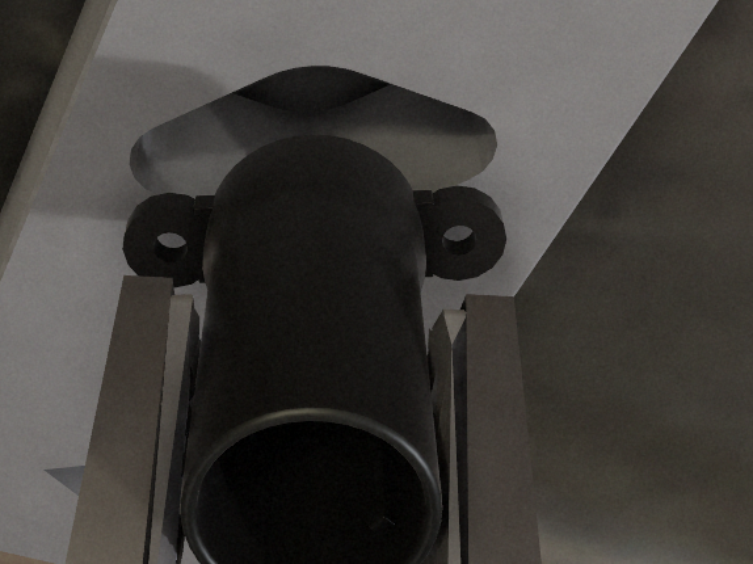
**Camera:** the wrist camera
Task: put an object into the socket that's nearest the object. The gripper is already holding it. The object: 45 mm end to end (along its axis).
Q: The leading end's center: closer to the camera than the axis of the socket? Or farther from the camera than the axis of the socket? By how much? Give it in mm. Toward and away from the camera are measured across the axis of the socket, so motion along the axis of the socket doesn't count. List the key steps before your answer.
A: Leading end at [315, 229], socket at [313, 154]
Gap along the axis ≈ 16.4 mm
Pushed straight in, it lands at [311, 140]
Its miss has a component of 13.7 px closer to the camera
Scale that way ≈ 6.54 px/mm
Offset = 13.7 / 6.54 = 2.1 mm
Answer: closer, 2.1 mm
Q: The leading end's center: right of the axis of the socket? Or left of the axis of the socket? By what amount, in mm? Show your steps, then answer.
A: Leading end at [315, 229], socket at [313, 154]
Gap along the axis ≈ 16.4 mm
Pushed straight in, it lands at [311, 140]
Its miss has a component of 1.7 px left
Scale that way ≈ 8.22 px/mm
Offset = 1.7 / 8.22 = 0.2 mm
Answer: left, 0.2 mm
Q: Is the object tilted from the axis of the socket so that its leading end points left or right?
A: right
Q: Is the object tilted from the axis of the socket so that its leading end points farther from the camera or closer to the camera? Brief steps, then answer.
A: If it were straight, the object would be seen about 41° from end-on
It's seen about 31° from end-on
Its rear end leans 41 - 31 = 10° closer to the camera, so its leading end points farther from the camera
Answer: farther
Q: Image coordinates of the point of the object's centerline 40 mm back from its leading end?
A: [311, 476]
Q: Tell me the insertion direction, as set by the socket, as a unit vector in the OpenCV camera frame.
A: [-0.05, -0.55, 0.83]
